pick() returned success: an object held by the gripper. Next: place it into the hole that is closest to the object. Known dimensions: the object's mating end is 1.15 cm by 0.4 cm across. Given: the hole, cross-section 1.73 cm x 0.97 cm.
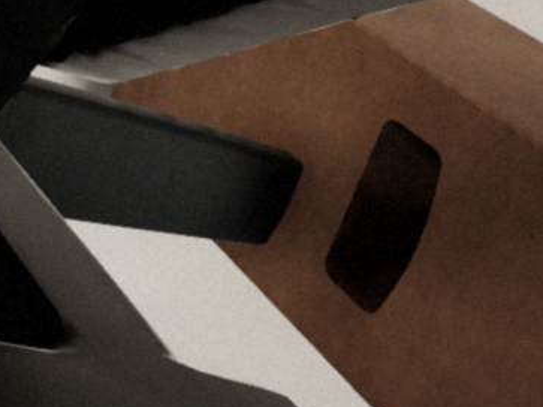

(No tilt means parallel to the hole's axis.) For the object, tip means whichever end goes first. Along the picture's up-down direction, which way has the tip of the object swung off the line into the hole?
Downward

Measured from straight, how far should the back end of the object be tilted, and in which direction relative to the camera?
4°, away from the camera

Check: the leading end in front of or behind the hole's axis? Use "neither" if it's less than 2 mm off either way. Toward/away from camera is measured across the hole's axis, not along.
behind

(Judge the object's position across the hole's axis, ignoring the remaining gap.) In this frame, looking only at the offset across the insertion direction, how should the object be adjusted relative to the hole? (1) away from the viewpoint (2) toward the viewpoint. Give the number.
2

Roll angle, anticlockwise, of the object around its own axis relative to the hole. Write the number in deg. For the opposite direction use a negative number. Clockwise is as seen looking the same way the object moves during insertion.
-1

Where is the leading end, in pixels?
(283, 200)

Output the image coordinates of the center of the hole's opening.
(384, 218)

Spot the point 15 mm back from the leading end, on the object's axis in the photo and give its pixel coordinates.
(168, 176)

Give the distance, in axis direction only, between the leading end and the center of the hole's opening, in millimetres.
4.3

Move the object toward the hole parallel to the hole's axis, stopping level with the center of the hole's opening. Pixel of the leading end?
(316, 205)

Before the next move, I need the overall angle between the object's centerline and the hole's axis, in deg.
5
